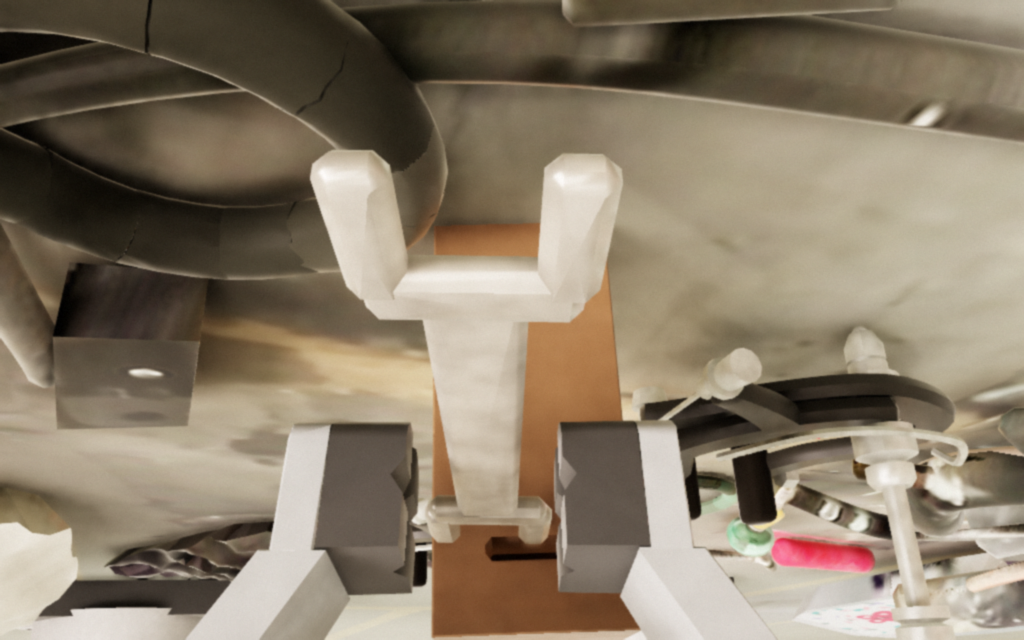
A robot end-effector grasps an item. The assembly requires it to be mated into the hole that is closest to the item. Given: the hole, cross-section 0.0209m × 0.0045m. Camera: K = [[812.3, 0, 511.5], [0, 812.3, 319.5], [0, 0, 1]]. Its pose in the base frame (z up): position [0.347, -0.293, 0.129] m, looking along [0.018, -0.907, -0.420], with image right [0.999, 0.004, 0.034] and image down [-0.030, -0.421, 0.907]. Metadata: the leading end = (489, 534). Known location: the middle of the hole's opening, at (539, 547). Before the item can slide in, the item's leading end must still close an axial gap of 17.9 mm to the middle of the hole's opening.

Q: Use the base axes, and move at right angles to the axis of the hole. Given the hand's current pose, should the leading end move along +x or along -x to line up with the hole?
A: +x
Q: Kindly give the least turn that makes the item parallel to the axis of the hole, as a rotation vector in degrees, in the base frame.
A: [3, 0, 0]
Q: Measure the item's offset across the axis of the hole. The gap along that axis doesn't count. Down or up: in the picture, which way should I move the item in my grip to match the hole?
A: up
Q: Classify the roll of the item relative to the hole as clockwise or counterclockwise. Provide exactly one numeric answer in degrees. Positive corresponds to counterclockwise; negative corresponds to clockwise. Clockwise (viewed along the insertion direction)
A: -3
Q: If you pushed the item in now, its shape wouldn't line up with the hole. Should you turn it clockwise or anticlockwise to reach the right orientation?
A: Turn it anticlockwise.
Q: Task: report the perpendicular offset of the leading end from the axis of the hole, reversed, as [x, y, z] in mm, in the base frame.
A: [9.2, 0.0, -0.4]
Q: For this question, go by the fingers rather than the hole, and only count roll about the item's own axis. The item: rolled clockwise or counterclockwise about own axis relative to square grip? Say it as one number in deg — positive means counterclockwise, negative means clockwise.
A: -1
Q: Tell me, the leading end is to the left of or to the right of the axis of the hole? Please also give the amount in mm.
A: Left, 9.2 mm
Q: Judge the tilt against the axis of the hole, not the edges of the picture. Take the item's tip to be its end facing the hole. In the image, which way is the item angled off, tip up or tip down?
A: Tip down
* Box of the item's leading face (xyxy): [431, 523, 547, 545]
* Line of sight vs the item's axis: 13°
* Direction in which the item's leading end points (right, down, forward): [-0.01, 0.47, 0.88]
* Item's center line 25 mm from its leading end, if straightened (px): (485, 503)
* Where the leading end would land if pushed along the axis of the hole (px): (491, 551)
